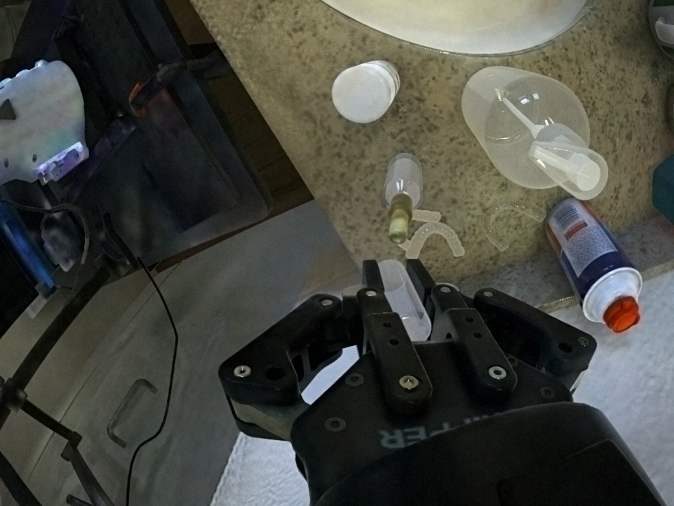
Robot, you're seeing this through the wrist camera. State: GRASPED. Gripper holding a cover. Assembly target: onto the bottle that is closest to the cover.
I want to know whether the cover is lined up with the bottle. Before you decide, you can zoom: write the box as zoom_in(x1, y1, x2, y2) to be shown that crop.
zoom_in(330, 220, 480, 370)
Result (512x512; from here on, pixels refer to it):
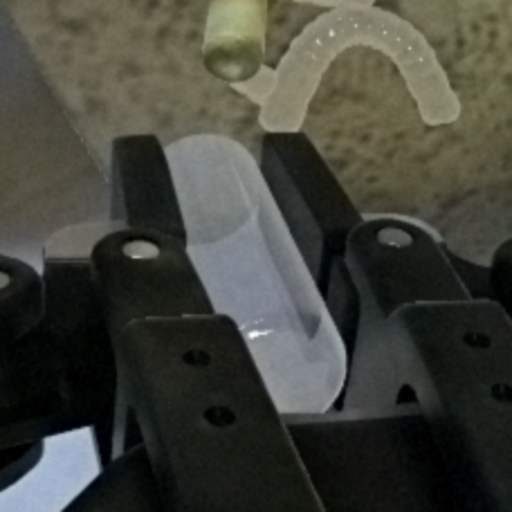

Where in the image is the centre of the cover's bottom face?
x=200, y=190

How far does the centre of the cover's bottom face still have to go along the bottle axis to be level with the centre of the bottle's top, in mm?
34.4 mm

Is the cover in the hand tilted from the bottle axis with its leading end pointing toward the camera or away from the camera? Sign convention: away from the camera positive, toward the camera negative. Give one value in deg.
16.8

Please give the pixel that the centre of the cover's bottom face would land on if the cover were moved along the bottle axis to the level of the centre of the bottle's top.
x=218, y=75

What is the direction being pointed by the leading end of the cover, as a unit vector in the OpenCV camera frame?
[-0.02, -0.37, 0.93]

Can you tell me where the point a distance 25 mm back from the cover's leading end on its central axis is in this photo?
x=228, y=264

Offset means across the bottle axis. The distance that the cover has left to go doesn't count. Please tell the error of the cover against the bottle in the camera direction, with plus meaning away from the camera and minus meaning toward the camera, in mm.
+4.1 mm

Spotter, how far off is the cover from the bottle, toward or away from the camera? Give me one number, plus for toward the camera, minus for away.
-4.1 mm
